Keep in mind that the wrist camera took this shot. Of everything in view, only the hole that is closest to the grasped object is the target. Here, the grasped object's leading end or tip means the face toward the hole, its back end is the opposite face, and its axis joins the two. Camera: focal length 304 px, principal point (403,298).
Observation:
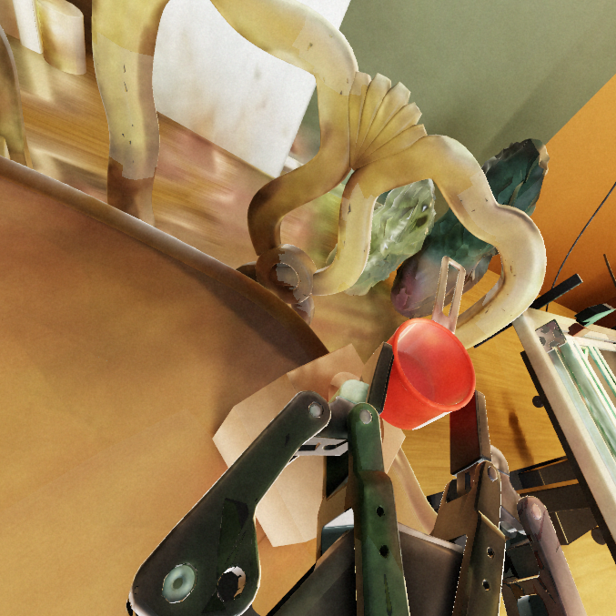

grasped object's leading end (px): (402,386)
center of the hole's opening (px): (358,411)
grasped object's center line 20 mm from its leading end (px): (420,372)
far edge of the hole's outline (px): (376,401)
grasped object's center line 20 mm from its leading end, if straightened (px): (430,371)
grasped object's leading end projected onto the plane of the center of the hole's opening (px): (362,408)
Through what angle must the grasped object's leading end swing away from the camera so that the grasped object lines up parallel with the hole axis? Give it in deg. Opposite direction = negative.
-28
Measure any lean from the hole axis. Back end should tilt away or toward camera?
away
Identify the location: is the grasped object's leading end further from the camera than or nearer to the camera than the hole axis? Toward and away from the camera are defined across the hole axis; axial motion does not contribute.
further
